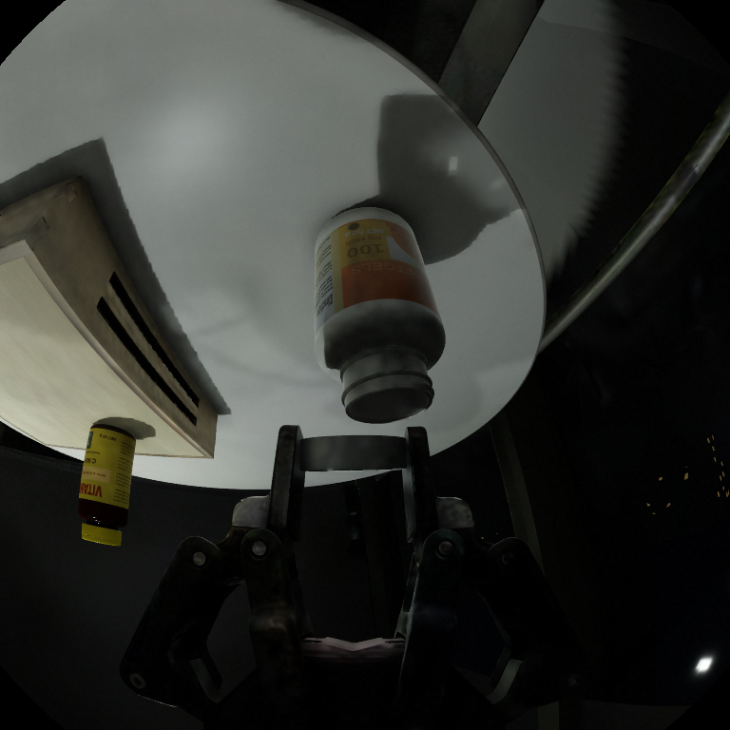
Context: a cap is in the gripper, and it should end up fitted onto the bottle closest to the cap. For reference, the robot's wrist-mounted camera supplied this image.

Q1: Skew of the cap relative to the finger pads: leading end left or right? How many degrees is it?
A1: 1 deg left

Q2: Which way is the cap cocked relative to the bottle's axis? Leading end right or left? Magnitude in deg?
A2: 5 deg right

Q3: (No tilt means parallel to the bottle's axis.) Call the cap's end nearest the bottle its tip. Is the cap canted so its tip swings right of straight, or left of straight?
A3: Right

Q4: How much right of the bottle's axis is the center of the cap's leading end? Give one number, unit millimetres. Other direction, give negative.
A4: -15.3

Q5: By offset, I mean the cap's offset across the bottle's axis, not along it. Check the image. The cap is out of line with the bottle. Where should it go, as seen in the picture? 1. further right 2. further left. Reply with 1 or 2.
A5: 1

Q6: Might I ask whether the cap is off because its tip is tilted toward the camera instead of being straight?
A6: Yes

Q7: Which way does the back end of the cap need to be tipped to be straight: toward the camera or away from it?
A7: The back end needs to be tipped toward the camera.

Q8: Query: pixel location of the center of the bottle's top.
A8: (389, 408)

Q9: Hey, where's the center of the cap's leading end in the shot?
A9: (352, 441)

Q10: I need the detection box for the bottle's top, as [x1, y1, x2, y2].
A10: [345, 387, 433, 424]

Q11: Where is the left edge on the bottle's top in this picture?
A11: (345, 412)

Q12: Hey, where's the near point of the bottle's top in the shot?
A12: (389, 388)

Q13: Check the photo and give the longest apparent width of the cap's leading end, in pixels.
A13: 108

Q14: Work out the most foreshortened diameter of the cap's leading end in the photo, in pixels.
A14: 11

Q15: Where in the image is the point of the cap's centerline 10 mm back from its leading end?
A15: (353, 468)

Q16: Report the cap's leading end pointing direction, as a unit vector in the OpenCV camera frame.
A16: [-0.02, -0.94, 0.33]

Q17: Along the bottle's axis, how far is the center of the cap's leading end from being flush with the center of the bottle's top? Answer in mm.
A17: 12.6 mm

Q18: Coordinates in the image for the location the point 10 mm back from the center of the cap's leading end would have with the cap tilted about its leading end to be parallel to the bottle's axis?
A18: (355, 467)

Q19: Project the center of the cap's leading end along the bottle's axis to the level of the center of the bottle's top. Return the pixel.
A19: (350, 411)
